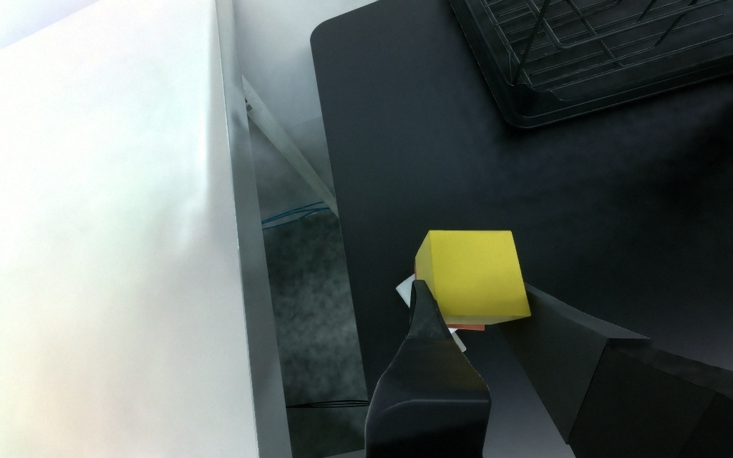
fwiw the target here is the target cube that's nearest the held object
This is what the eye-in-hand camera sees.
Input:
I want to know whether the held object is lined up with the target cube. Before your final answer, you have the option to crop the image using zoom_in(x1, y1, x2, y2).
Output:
zoom_in(400, 220, 530, 350)
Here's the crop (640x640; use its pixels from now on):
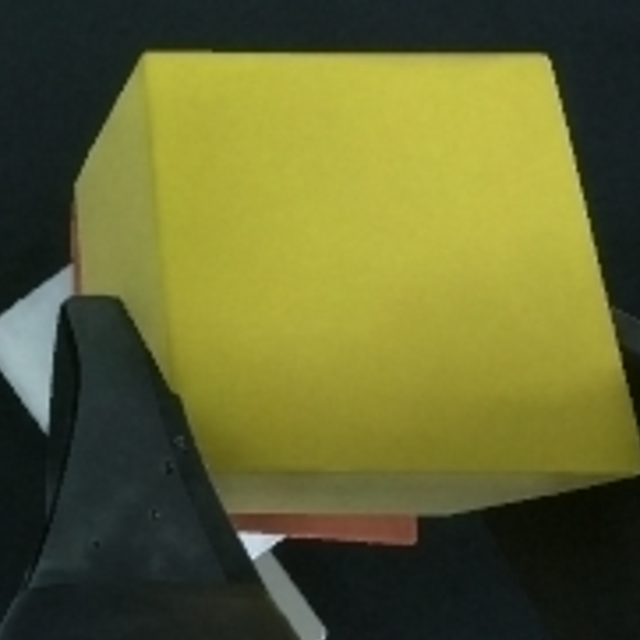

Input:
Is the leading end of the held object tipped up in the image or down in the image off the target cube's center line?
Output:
Down

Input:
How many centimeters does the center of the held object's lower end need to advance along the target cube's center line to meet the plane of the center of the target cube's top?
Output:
Unclear from nearly end-on: probably 0.00 to 1.00 cm. A side view would help.

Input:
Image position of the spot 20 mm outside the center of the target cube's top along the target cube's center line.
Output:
(252, 346)

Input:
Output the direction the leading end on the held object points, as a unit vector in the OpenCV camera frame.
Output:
[0.02, 0.42, 0.91]

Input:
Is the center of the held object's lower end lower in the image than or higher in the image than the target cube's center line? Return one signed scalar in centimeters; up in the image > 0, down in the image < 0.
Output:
0.18

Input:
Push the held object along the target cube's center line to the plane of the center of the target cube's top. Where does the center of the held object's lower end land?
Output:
(246, 343)

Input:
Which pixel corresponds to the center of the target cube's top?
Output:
(235, 360)

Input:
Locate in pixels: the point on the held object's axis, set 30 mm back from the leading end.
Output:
(354, 261)

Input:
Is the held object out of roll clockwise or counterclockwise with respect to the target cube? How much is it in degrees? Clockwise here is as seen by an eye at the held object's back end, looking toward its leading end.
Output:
Counterclockwise, 3.7°

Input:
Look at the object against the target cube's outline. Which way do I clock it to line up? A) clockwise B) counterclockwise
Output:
A

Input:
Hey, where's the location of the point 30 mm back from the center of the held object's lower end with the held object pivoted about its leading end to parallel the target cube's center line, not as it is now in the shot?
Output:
(285, 309)

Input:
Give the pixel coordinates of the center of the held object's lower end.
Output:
(251, 339)
